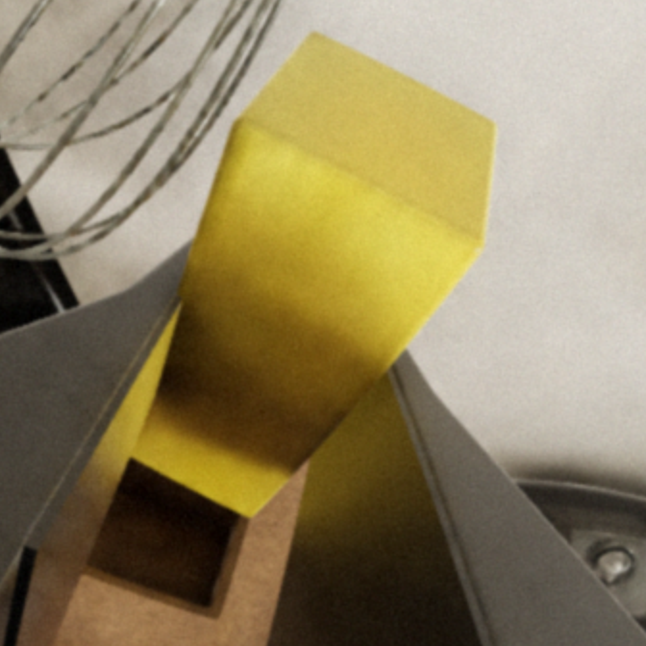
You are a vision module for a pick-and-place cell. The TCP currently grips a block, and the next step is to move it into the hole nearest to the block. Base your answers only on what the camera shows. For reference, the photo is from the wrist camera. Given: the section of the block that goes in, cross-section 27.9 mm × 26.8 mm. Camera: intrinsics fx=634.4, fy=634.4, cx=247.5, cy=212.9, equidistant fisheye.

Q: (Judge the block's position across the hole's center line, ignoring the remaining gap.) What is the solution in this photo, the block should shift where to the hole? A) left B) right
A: A
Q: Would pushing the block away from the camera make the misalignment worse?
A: Yes
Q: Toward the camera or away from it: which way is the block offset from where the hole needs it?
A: Away
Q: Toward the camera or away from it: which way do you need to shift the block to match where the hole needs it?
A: Toward
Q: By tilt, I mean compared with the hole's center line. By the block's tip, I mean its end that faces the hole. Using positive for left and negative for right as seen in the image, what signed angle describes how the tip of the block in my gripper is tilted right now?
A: 7°
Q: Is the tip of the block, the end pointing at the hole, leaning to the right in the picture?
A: No
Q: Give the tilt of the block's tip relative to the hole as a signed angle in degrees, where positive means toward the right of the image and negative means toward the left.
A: -7°
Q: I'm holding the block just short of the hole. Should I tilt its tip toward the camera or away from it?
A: Toward the camera.
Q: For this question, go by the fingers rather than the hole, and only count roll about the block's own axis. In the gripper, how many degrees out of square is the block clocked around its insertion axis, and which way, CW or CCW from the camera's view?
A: 10° CW
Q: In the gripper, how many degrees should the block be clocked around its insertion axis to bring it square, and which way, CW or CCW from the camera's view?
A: 10° CCW
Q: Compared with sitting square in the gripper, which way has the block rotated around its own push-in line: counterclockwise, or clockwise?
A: It has rotated clockwise, by 10 degrees.
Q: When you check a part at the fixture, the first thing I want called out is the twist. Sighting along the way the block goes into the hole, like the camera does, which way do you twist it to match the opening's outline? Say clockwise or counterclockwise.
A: counterclockwise
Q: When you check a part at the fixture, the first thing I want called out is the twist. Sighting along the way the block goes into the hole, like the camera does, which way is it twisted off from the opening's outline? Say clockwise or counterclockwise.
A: clockwise
